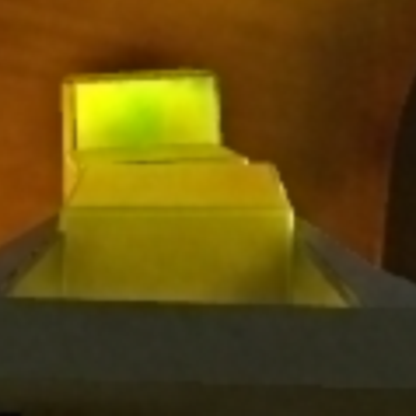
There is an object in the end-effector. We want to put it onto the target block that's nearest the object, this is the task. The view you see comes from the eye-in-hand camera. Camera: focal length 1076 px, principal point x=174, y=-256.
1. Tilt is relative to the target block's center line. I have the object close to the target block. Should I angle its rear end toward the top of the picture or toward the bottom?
Top

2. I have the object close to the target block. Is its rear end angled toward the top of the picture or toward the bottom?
Bottom

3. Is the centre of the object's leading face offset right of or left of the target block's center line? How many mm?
left, 0.4 mm

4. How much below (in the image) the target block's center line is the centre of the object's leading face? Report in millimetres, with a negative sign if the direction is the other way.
-2.3

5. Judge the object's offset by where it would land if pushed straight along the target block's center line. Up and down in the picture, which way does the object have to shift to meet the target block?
Down

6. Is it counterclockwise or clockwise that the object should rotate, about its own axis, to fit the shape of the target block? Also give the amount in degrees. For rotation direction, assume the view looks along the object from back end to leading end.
counterclockwise, 2°

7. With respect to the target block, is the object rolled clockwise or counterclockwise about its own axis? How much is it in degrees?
clockwise, 2°

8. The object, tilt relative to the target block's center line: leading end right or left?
right

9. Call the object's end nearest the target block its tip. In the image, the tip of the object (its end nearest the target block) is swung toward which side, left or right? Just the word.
right

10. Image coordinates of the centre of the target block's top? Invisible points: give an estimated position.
x=167, y=261

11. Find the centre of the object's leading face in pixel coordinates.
x=179, y=263

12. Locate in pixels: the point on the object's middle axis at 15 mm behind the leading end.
x=178, y=294

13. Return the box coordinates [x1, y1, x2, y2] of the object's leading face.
[78, 161, 281, 368]

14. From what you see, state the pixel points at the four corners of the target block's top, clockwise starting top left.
x=75, y=165, x=248, y=153, x=261, y=359, x=80, y=378

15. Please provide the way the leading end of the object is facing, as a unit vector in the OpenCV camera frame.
[0.01, 0.19, 0.98]

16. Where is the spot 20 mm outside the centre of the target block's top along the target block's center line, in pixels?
x=189, y=288

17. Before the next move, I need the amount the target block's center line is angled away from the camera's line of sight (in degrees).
13°

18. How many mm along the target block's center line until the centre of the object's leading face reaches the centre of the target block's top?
Hard to tell when looking along the axis: roughly 2 to 22 mm. A look from the side would help.

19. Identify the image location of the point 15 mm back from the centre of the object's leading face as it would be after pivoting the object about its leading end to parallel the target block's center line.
x=198, y=284

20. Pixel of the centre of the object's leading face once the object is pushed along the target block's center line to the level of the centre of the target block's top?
x=165, y=246
